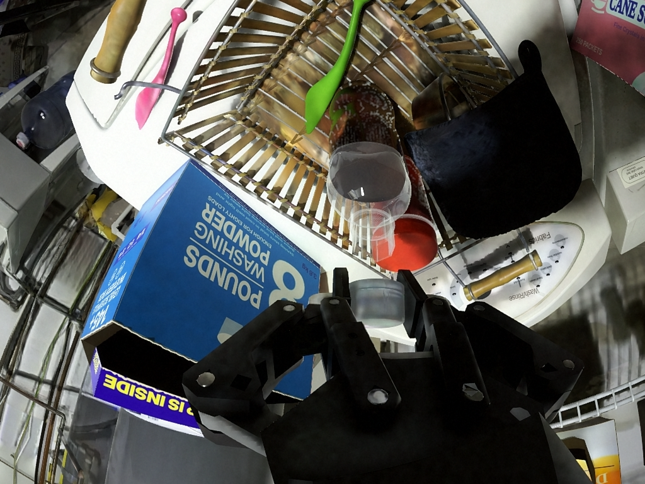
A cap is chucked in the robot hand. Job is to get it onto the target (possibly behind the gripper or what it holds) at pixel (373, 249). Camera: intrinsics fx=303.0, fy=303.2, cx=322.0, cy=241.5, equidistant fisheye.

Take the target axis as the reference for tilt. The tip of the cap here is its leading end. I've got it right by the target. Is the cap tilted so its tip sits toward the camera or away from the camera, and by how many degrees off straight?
Tip toward the camera, 14°
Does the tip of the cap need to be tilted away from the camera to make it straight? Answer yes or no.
yes
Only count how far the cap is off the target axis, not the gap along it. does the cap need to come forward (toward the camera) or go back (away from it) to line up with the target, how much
back, 7.1 mm
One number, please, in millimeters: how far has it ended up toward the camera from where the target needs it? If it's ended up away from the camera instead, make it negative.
+7.1 mm
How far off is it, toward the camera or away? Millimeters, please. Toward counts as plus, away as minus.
+7.1 mm
